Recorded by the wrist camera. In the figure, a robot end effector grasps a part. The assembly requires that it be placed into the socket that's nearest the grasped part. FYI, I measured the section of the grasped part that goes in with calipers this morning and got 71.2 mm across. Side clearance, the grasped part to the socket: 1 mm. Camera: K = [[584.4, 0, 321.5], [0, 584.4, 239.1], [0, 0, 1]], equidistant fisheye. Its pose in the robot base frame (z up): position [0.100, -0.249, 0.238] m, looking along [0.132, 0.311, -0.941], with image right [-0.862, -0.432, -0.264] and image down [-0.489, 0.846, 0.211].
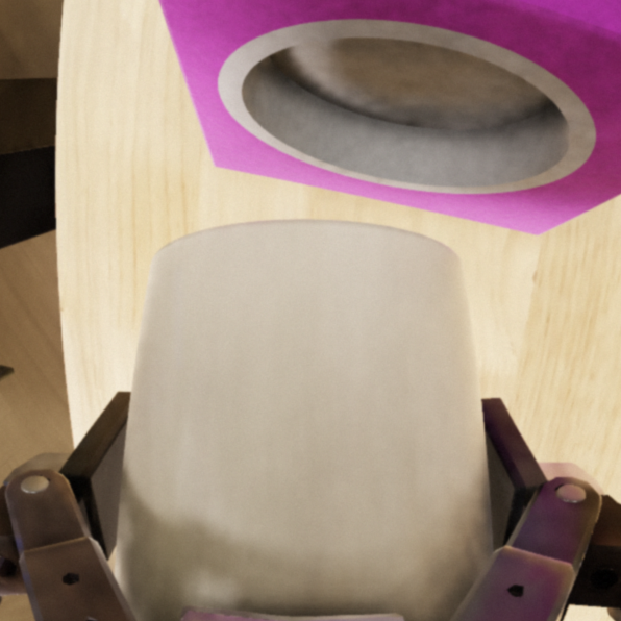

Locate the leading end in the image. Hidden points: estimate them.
(307, 270)
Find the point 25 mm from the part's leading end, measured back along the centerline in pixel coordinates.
(306, 382)
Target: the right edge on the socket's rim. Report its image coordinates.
(558, 162)
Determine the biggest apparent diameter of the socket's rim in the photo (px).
331
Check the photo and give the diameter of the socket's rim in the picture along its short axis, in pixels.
140
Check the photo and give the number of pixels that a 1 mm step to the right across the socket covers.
4.5
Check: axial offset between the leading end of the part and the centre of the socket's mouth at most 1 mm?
No
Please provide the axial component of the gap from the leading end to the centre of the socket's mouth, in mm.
34
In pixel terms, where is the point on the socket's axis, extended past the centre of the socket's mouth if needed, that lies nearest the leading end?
(378, 277)
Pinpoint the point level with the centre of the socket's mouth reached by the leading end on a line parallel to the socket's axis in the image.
(335, 131)
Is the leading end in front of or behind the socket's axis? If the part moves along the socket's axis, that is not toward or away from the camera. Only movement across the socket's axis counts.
Behind
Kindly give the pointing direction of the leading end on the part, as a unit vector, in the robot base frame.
[0.51, -0.70, -0.50]
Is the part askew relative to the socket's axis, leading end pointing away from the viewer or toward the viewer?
Away
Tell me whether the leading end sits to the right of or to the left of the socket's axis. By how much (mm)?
15 mm left
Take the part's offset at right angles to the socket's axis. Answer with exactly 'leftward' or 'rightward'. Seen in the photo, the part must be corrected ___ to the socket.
rightward
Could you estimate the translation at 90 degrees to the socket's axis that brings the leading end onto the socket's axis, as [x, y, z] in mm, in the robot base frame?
[-14.6, -8.6, 5.2]
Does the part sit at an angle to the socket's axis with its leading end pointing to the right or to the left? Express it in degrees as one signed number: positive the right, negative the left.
-11
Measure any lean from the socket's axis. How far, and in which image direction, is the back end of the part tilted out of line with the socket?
11° to the right
